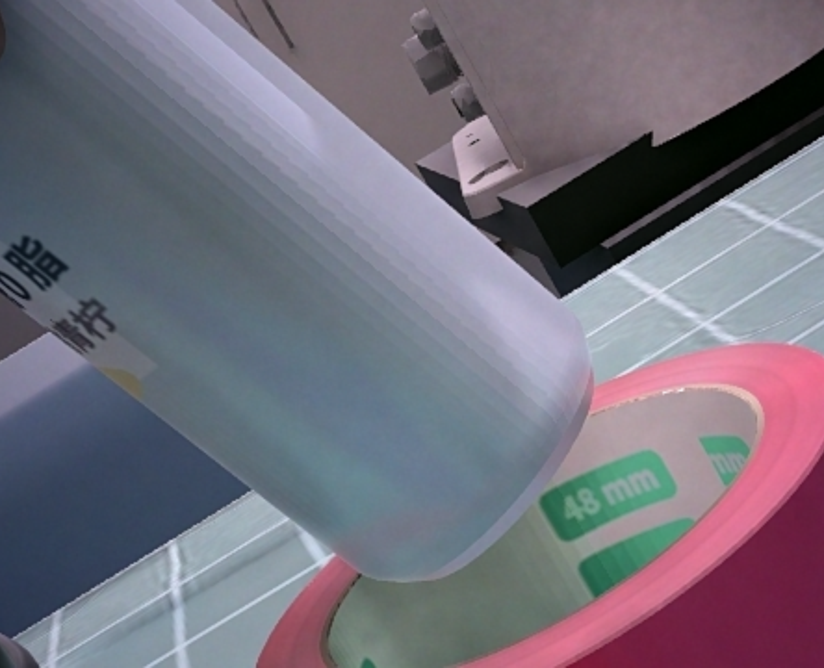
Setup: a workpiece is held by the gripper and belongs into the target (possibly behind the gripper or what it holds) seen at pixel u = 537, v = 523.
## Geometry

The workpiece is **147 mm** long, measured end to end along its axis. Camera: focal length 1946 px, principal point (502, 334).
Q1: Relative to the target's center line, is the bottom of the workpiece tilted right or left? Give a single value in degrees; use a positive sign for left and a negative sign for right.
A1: -19

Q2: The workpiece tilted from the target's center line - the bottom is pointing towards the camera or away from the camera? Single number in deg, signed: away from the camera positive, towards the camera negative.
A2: 1

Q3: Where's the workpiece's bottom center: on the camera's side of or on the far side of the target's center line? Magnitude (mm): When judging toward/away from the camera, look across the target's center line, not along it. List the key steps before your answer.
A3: Bottom at (501, 470), target at (537, 523)
Gap along the axis ≈ 7.7 mm
Pushed straight in, it lands at (525, 511)
Its miss has a component of 16.7 px away from the camera
Scale that way ≈ 2.17 px/mm
Offset = 16.7 / 2.17 = 7.7 mm
So: Far side, 7.7 mm
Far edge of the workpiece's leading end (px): (478, 433)
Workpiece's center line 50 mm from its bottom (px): (252, 266)
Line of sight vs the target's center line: 70°
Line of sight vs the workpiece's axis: 72°
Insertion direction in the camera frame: [0.49, 0.84, 0.25]
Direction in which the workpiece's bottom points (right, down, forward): [0.74, 0.62, 0.27]
